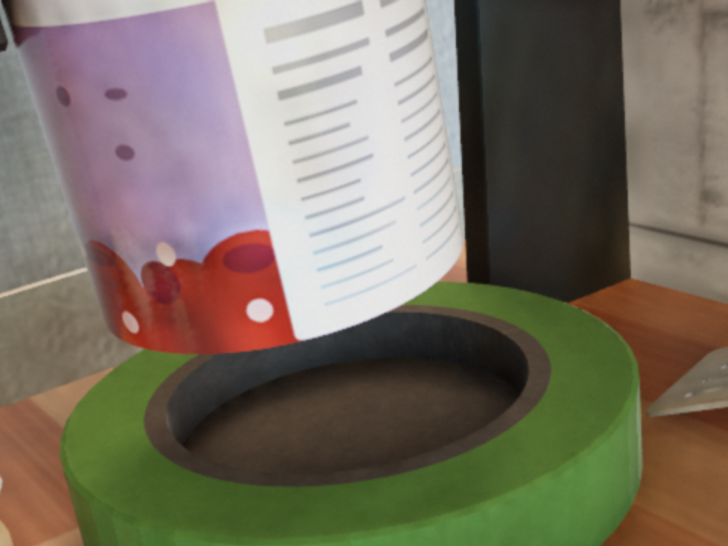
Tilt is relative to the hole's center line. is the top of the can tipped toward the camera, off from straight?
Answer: yes

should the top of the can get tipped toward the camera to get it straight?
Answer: no

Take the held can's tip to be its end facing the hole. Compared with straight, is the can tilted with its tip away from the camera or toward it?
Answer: It's tilted with its tip away from the camera.

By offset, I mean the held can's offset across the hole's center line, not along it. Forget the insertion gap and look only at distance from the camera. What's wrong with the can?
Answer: Too close to the camera.

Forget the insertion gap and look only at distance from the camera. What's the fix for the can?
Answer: Move it away from the camera.

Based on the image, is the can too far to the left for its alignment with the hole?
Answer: Yes

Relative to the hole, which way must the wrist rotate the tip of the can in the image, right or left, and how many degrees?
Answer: Left, 4 degrees

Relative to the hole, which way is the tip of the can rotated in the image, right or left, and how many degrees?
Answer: Right, 4 degrees

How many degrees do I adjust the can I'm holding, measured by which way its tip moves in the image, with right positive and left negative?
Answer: -4°
